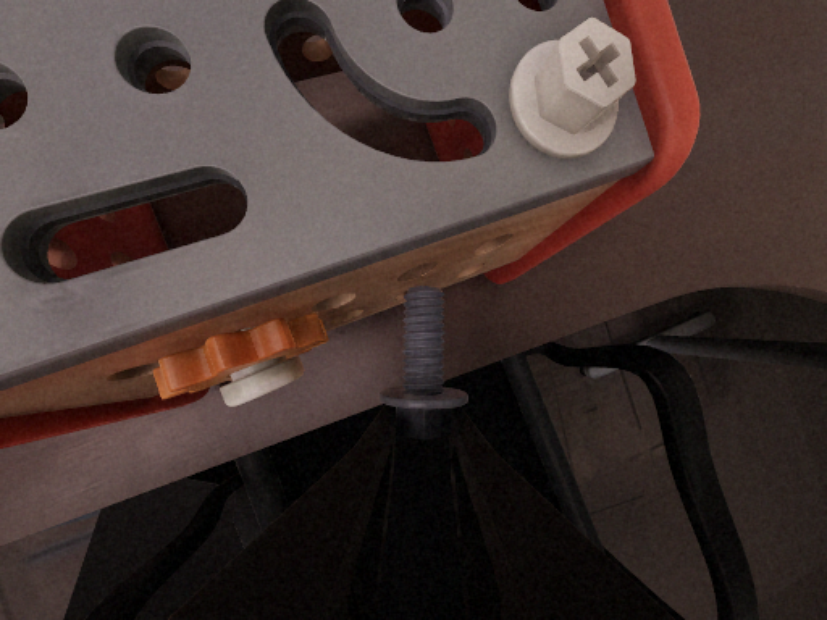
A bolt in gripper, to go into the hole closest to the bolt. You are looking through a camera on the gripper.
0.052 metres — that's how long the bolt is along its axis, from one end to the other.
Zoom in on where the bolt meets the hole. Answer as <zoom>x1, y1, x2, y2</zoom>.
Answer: <zoom>320, 210, 560, 450</zoom>
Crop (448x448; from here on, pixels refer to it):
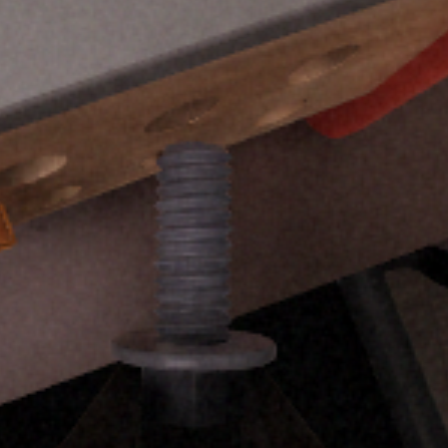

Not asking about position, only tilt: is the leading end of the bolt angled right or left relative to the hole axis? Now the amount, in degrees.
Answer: 22.9° right

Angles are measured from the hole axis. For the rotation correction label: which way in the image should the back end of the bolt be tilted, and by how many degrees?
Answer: Right, 22.9°

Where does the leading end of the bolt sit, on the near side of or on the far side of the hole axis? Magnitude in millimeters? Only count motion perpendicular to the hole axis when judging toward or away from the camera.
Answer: Can't tell exactly from this view: probably between 7.0 mm to the near side and 5.0 mm to the far side. I'd look again from closer, or from another side.

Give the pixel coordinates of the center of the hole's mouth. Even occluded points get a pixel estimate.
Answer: (181, 116)

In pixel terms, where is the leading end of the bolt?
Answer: (196, 148)

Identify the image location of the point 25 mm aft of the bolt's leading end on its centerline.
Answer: (195, 269)

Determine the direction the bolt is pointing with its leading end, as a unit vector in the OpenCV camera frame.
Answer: [0.02, -0.99, 0.13]

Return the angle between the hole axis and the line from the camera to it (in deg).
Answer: 75.1

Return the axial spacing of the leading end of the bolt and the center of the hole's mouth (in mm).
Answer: 8.5

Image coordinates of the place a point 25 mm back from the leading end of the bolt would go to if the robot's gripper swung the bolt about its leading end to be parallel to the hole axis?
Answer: (243, 260)

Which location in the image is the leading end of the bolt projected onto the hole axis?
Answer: (196, 151)

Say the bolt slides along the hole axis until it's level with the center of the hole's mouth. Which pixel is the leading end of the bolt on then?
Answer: (181, 111)
